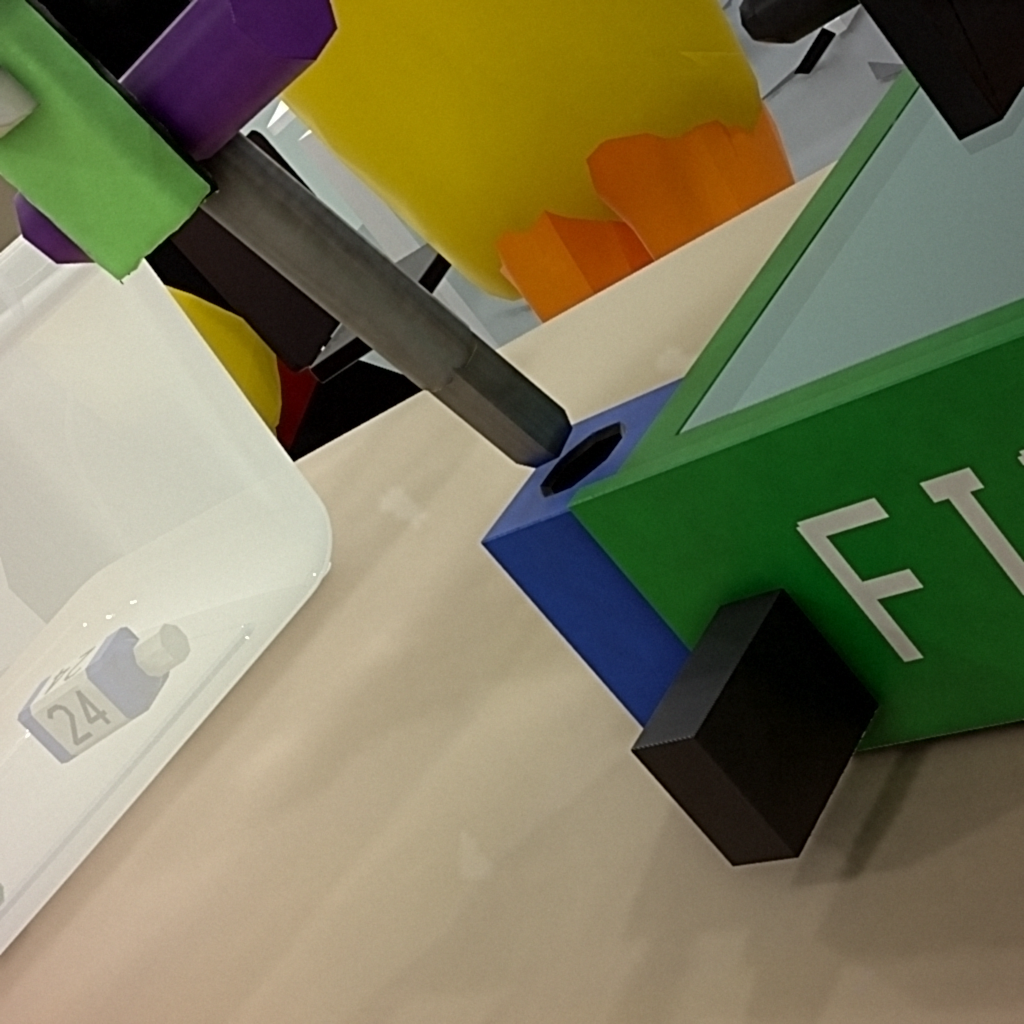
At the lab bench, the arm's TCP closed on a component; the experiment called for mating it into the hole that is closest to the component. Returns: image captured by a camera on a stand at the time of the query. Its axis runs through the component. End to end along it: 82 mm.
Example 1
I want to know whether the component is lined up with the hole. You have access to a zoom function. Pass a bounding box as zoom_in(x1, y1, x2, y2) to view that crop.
zoom_in(400, 280, 690, 570)
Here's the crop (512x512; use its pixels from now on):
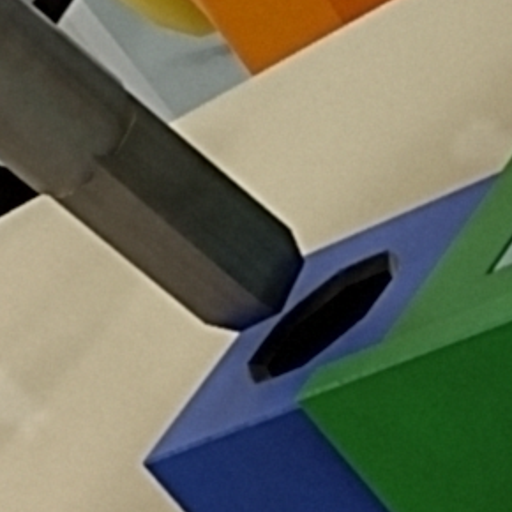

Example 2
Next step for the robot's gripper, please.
Tilt the component's upper end 9.3° to the right and 4.2° away from the viewer, pivoting on its leading end. Shift the component 2.1 mm to the right and 5.2 mm toward the viewer. Then push it straight in.
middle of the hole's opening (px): (322,316)
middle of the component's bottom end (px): (273,298)
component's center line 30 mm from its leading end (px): (7,75)
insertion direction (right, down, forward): [0.63, 0.73, 0.28]
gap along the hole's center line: 2.5 mm
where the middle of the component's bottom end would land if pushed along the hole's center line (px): (292,319)
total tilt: 10.2°
